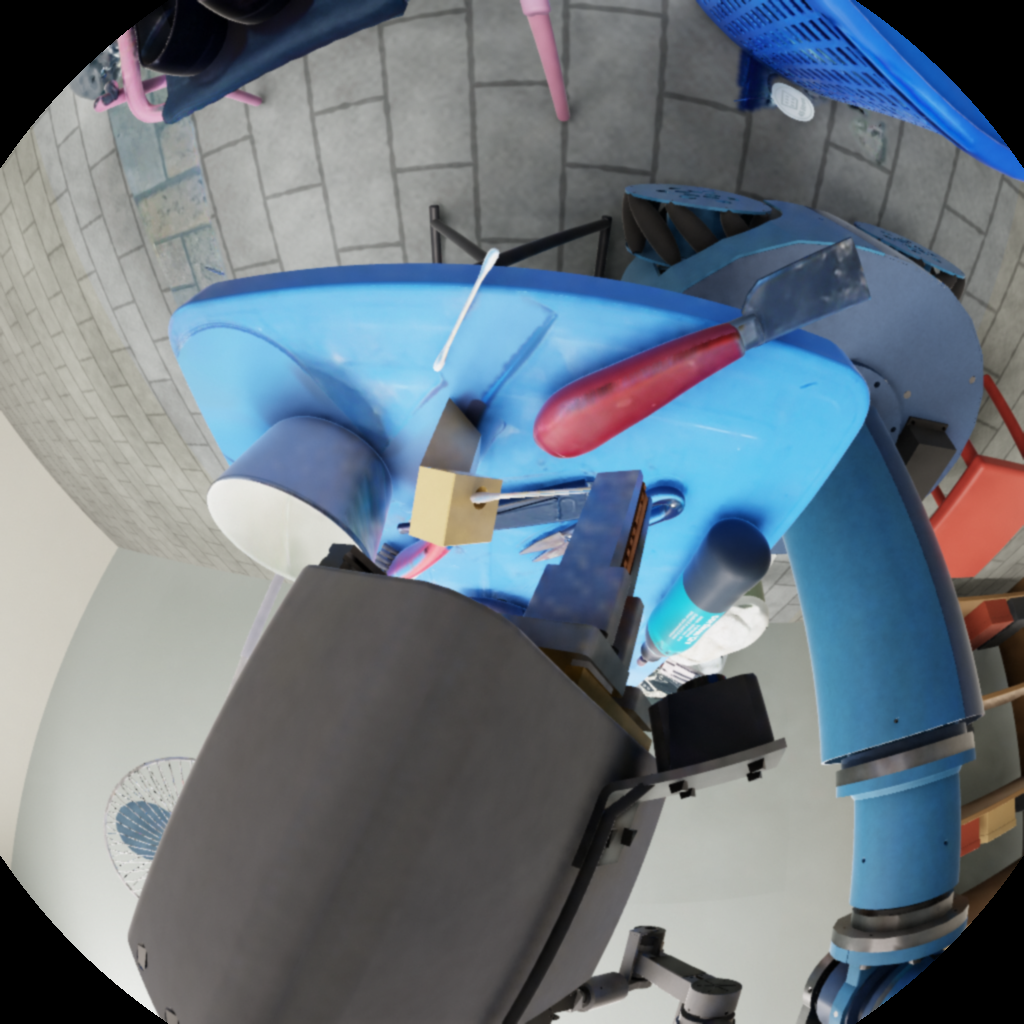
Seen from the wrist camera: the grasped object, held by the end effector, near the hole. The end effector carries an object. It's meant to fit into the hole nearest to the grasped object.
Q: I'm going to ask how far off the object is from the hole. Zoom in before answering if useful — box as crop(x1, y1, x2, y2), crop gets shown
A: crop(440, 450, 540, 550)
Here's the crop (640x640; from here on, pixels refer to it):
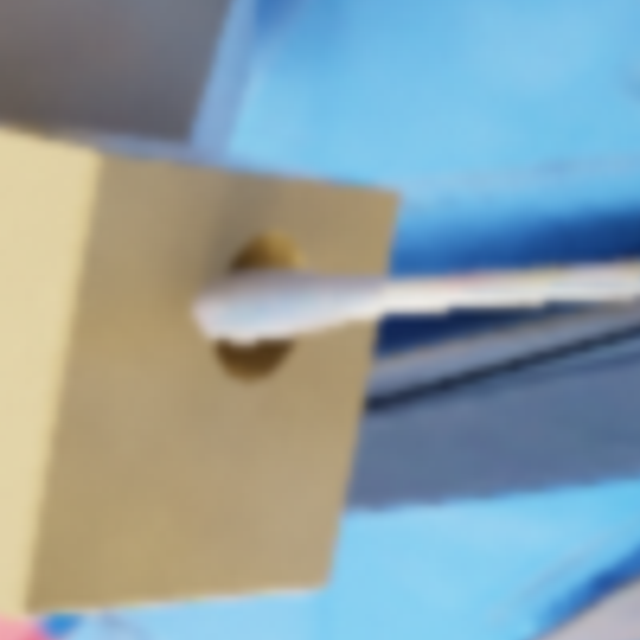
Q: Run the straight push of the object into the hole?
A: No. Swing the object's rear end 14.5° toward the bottom of the picture and 3.4° further from the camera, pivoting on its leading end. Move the object 0.70 cm further from the camera. Then guide it straight in.
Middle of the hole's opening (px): (261, 307)
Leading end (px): (201, 309)
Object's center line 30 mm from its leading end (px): (596, 278)
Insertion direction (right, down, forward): [-0.83, -0.21, 0.51]
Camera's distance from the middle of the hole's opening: 18.4 cm
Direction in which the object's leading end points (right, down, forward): [-0.84, 0.04, 0.55]
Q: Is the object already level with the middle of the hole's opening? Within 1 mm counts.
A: Yes
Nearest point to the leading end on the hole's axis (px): (265, 308)
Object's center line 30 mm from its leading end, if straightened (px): (594, 408)
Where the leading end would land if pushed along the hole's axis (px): (197, 308)
